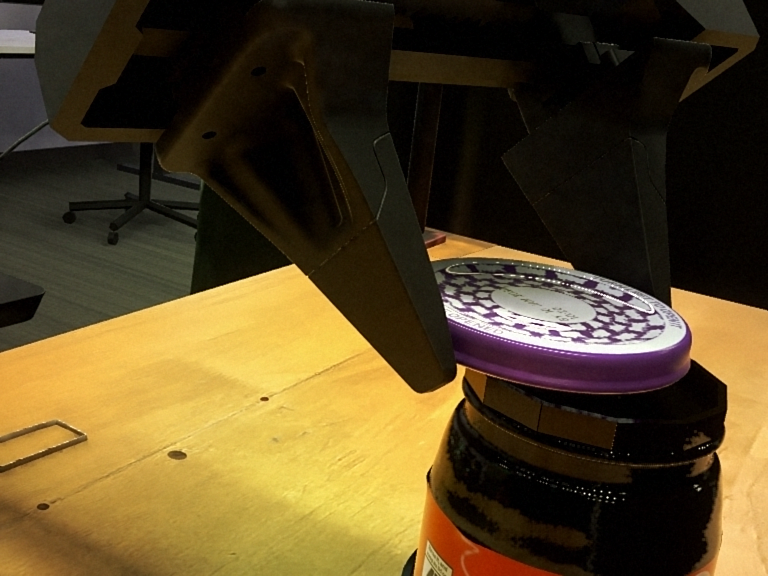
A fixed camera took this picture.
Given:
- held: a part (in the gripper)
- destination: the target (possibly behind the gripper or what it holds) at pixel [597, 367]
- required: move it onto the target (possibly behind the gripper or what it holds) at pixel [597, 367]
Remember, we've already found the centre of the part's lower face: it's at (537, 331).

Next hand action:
Move the part 14.6 mm right and 7.0 mm farther from the camera. Then slide it straight on.
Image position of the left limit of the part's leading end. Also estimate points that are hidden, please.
(395, 302)
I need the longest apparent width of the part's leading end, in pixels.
302 px
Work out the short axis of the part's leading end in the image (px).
97 px
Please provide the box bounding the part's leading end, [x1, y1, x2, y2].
[391, 283, 688, 395]
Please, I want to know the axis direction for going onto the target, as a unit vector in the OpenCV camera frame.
[-0.11, 0.95, 0.29]
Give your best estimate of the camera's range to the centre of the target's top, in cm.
22.8 cm
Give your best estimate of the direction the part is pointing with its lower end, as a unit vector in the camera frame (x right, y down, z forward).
[-0.13, 0.94, 0.30]
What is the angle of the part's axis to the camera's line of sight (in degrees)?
71°
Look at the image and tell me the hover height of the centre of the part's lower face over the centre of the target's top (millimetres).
8.4 mm
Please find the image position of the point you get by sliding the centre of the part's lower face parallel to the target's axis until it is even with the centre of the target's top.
(532, 365)
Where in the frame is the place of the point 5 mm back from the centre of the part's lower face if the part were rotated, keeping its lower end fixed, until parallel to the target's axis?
(541, 310)
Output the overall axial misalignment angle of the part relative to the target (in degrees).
1°
